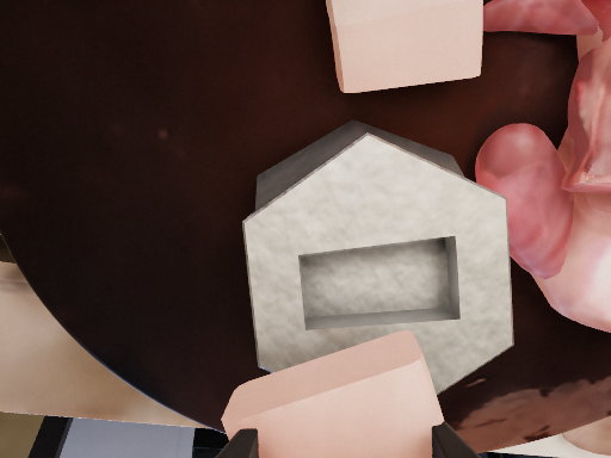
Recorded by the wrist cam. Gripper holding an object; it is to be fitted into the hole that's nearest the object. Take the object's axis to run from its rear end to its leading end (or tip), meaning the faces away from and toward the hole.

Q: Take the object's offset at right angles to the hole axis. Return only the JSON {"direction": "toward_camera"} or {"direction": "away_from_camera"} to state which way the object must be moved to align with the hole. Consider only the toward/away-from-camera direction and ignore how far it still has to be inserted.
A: {"direction": "toward_camera"}

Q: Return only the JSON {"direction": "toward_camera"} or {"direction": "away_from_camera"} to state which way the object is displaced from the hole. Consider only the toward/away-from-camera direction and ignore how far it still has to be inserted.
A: {"direction": "away_from_camera"}

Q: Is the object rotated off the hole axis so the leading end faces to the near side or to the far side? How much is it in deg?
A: far side, 1°

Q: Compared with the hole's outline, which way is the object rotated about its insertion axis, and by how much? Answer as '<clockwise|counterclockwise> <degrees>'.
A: counterclockwise 13

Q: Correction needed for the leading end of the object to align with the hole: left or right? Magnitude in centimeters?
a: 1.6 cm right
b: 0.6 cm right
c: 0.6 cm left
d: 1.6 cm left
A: a

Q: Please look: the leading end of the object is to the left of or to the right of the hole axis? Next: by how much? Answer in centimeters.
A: left, 1.6 cm

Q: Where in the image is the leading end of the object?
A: (336, 399)

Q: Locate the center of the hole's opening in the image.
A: (379, 284)

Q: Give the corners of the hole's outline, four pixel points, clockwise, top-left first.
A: (297, 249), (455, 235), (460, 319), (305, 332)

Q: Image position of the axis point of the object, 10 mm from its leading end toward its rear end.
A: (336, 421)

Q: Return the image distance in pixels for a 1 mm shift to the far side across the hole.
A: 3.8

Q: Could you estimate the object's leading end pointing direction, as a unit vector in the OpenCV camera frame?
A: [0.05, -0.11, 0.99]

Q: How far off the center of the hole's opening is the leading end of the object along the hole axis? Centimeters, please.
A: Can't tell exactly when looking along the axis: roughly 2 to 3.5 cm. A look from the side would help.

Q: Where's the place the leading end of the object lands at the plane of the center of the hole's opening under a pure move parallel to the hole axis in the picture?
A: (332, 357)

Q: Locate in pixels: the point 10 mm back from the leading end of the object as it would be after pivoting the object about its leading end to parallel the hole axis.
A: (338, 421)
